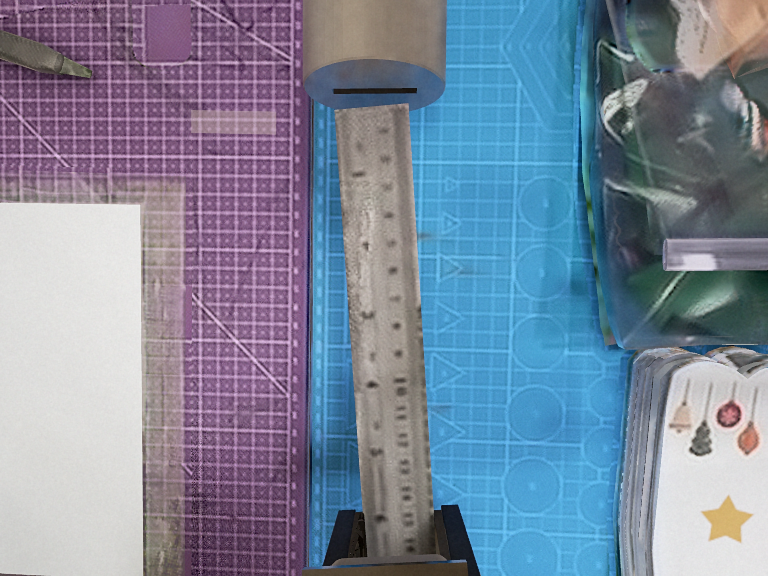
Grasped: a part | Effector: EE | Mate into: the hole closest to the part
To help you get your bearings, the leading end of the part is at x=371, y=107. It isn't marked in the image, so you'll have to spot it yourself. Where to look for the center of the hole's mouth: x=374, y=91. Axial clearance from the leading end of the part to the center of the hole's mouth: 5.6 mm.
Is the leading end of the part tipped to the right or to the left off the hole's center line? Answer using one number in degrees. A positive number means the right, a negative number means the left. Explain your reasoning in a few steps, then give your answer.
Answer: Leading end at x=371, y=107
50 mm back along its center line: x=380, y=249
If it were straight, that would be at x=370, y=249
The difference has a component of 10.5 px to the right
At about 2.79 px/mm, that's 10.5 / 2.79 = 3.8 mm
Its rear end leans asin(3.8 / 50) = 4° that way, so its leading end points to the left
=> -4
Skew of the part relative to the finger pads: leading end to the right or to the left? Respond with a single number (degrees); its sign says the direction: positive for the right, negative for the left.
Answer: 0
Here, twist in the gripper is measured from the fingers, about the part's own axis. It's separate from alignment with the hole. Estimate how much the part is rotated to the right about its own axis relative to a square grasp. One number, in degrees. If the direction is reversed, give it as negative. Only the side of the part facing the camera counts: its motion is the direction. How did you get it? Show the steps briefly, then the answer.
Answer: Across its leading end, its midline runs from x=334, y=110 to x=408, y=103
Square in the fingers, that would run from x=334, y=110 to x=408, y=104
So it's rolled about 2° to the left
=> -2
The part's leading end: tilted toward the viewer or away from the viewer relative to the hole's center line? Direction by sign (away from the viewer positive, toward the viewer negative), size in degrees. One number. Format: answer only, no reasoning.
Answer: 0
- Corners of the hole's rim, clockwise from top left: x=331, y=88, x=417, y=88, x=416, y=93, x=333, y=93
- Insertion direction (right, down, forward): [0.01, -1.00, -0.05]
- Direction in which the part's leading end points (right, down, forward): [-0.07, -1.00, -0.05]
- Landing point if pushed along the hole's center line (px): x=371, y=91
